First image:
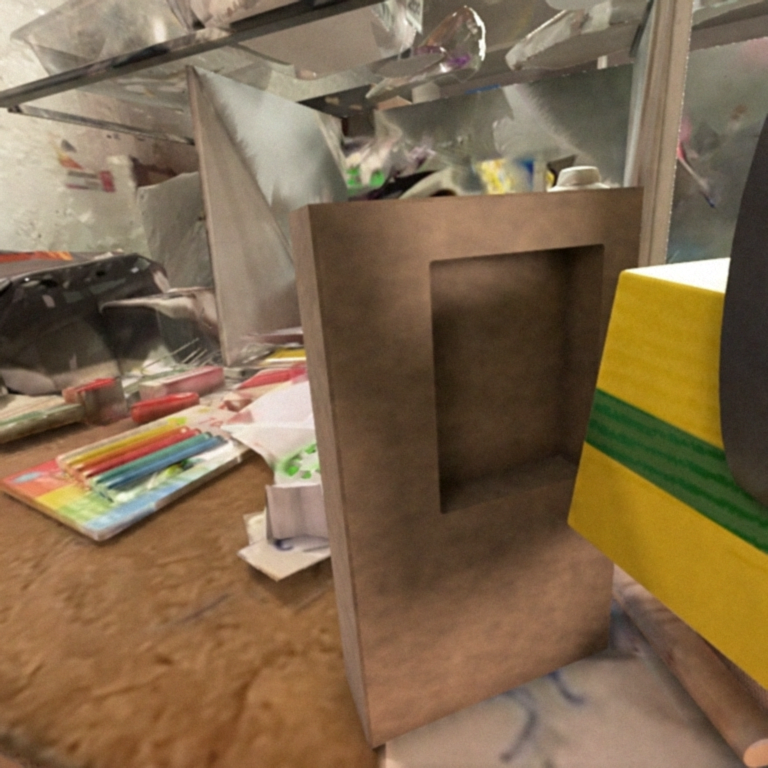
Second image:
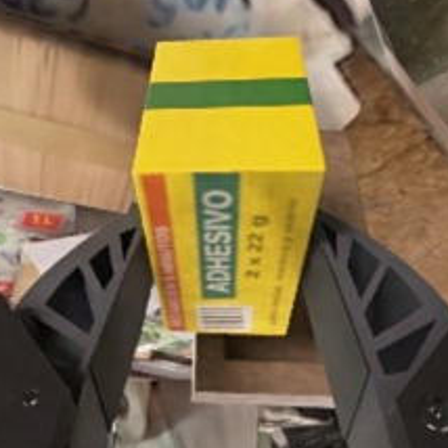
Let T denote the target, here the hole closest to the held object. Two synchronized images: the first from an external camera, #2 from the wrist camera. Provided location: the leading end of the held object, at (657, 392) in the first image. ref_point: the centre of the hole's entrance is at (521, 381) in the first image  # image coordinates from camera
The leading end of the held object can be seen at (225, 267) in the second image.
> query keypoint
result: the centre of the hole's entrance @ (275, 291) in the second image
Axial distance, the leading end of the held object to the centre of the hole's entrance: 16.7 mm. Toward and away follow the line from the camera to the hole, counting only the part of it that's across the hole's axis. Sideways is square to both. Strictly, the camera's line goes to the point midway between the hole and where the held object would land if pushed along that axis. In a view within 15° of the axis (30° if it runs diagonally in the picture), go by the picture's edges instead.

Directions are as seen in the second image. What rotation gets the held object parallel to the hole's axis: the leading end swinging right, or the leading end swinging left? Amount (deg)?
Left, 9°
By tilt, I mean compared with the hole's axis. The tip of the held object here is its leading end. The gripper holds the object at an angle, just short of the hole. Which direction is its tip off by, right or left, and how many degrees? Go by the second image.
Right, 9 degrees
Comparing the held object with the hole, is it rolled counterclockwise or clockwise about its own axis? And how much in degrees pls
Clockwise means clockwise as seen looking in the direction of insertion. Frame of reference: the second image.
Clockwise, 1°
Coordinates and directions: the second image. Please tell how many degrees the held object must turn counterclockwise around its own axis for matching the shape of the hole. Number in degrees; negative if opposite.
1
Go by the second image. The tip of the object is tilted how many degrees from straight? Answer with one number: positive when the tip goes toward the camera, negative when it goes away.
+6°
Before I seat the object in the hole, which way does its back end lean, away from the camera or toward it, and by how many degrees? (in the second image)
Away from the camera, by 6 degrees.
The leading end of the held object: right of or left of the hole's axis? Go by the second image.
Left
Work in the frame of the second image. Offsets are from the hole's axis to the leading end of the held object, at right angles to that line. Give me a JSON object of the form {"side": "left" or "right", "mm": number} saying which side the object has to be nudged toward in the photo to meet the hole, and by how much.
{"side": "right", "mm": 21.7}
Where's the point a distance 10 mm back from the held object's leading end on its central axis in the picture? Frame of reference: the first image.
(704, 412)
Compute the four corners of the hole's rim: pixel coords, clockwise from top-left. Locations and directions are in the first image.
(428, 260), (604, 243), (591, 473), (440, 515)
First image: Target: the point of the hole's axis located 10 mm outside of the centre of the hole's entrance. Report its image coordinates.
(549, 393)
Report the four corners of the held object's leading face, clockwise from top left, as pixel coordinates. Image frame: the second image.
(177, 213), (274, 212), (285, 335), (166, 333)
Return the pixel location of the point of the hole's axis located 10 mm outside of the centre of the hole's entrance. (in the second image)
(280, 281)
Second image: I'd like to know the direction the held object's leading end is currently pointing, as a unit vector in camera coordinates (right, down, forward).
[0.07, 0.64, 0.76]
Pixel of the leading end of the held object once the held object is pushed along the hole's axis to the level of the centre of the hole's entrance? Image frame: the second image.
(221, 284)
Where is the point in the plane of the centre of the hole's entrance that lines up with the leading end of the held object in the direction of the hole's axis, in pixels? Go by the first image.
(599, 374)
